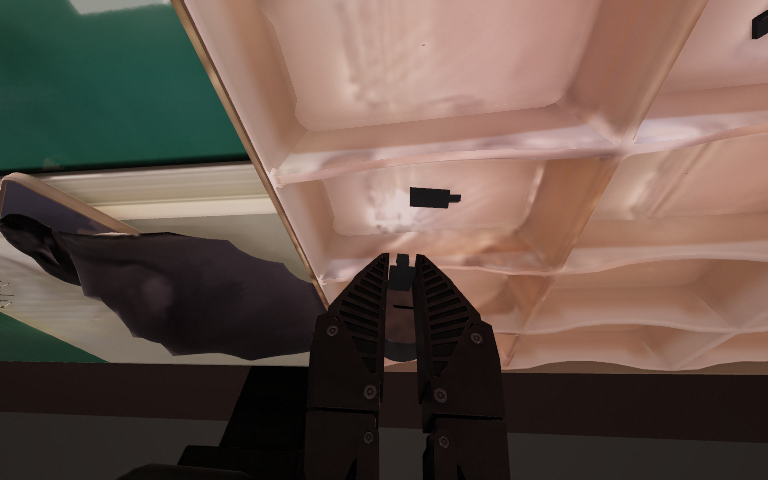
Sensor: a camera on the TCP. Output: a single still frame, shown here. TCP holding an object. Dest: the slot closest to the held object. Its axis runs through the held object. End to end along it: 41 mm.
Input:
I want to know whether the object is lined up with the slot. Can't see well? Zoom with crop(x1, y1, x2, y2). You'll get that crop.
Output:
crop(330, 220, 440, 330)
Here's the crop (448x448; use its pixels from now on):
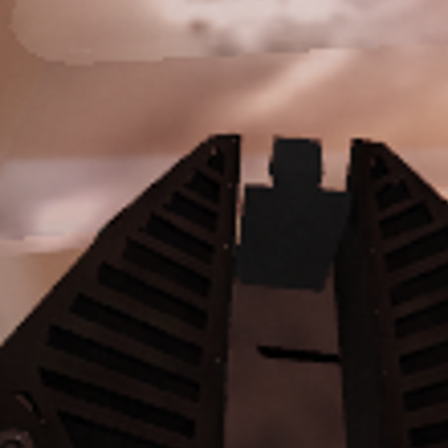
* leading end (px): (278, 288)
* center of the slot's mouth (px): (299, 355)
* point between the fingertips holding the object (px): (290, 210)
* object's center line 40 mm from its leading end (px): (302, 152)
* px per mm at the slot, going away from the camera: 5.0
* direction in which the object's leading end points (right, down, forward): [-0.03, 0.59, 0.81]
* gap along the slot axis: 0.024 m
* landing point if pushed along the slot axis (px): (267, 370)
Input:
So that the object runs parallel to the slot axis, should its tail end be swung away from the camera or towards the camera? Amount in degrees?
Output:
away, 10.2°
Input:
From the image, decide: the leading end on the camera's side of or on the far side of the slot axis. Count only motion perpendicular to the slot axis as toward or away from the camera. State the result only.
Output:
camera's side
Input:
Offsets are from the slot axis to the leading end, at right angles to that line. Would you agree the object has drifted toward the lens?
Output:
Yes
